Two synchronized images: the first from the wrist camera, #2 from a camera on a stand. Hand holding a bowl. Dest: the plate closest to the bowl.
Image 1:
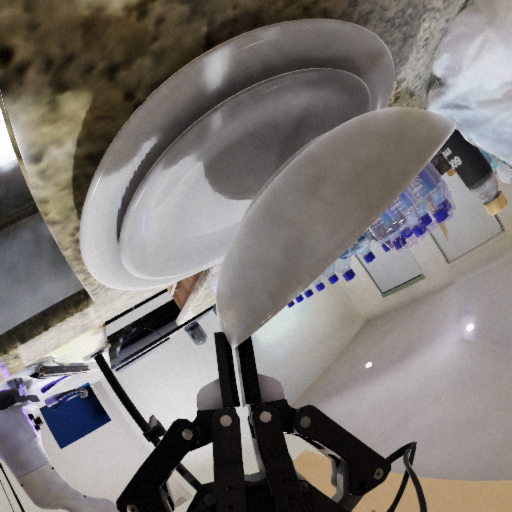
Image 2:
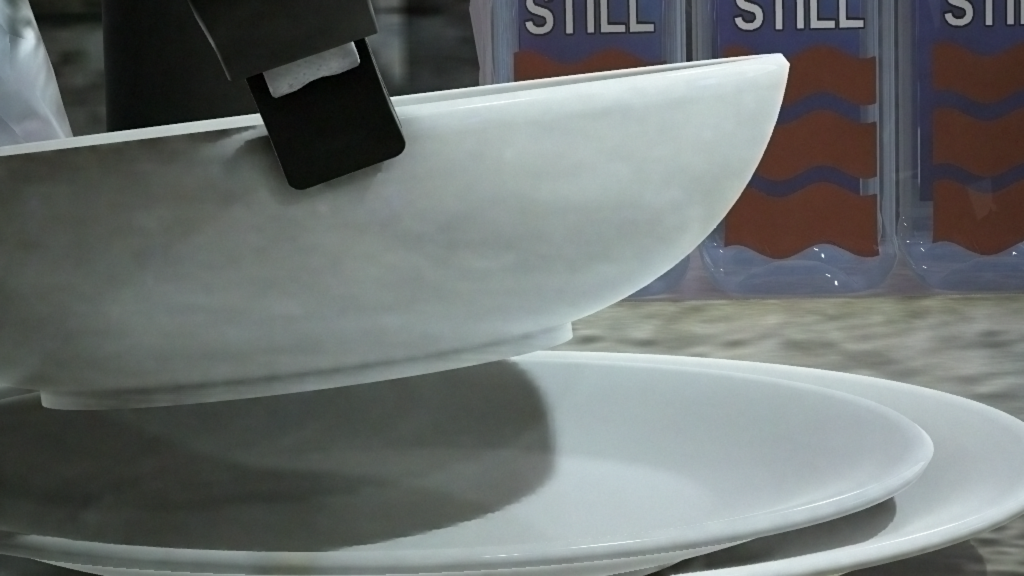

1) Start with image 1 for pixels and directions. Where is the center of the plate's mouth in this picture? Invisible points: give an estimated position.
(261, 196)
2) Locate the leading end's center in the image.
(296, 190)
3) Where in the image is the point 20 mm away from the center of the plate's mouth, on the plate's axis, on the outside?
(277, 217)
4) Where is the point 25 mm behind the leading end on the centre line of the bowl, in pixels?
(321, 214)
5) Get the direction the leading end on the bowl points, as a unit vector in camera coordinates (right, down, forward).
[-0.66, -0.72, 0.20]
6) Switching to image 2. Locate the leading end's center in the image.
(308, 368)
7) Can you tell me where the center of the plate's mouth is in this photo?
(391, 442)
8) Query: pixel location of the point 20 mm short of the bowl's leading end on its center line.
(295, 271)
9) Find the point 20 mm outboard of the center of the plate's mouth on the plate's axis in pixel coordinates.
(389, 343)
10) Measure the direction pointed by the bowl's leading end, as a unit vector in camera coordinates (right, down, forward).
[0.12, 0.99, 0.06]
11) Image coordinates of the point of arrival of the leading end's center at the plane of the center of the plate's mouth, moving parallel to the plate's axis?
(310, 431)
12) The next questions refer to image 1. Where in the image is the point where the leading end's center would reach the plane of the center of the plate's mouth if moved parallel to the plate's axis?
(285, 177)
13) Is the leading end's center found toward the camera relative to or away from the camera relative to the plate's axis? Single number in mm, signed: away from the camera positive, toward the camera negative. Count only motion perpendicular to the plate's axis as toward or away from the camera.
-1.9
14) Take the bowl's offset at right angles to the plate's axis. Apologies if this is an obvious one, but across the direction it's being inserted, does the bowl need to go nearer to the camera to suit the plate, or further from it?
further
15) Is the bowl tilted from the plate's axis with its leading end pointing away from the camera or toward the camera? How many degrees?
away, 1°
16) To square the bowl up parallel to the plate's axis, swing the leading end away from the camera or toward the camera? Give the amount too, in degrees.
toward, 1°
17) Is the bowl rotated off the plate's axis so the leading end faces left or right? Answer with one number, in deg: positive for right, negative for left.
-7
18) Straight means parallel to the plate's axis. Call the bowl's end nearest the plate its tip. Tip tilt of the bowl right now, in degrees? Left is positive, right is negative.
+7°
